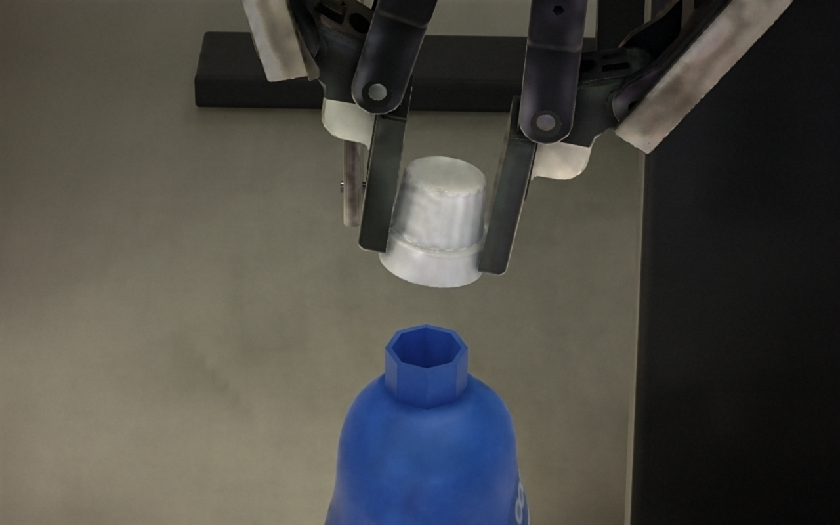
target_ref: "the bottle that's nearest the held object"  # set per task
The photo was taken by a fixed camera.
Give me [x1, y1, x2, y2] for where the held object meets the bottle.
[310, 100, 640, 430]
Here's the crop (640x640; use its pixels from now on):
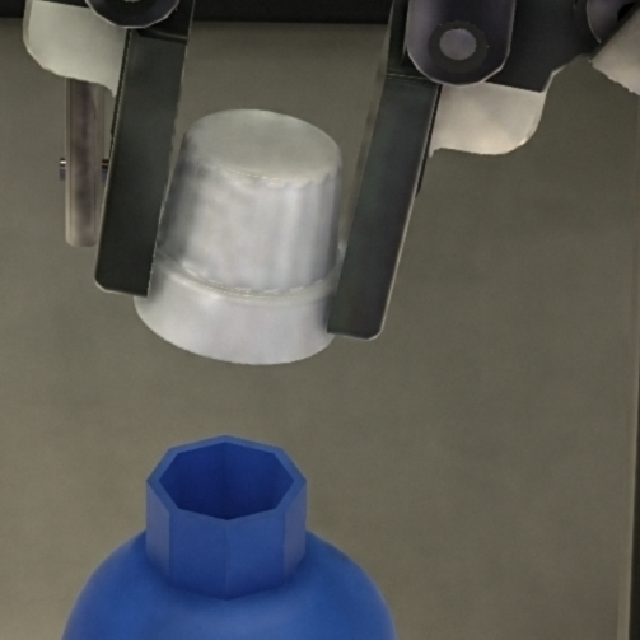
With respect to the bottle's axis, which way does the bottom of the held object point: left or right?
left
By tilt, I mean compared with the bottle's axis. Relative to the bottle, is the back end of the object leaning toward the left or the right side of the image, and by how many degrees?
Toward the right side, 9 degrees
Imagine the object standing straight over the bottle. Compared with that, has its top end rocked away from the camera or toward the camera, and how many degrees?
Away from the camera, 4 degrees.
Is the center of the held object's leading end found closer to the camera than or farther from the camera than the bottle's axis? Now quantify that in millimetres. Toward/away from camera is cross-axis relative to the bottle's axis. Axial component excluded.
closer, 2 mm
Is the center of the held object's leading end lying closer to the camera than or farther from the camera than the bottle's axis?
closer
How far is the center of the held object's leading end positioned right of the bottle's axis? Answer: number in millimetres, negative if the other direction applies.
1
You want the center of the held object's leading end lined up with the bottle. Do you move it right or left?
left
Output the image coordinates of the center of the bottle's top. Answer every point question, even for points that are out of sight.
(225, 479)
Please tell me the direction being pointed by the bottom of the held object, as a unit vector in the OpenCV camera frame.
[-0.15, 0.87, 0.48]
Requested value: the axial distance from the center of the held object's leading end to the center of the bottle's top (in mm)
25 mm
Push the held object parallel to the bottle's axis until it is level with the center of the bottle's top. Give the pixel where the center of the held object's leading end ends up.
(234, 488)
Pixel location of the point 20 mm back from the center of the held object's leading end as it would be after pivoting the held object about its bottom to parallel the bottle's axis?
(235, 174)
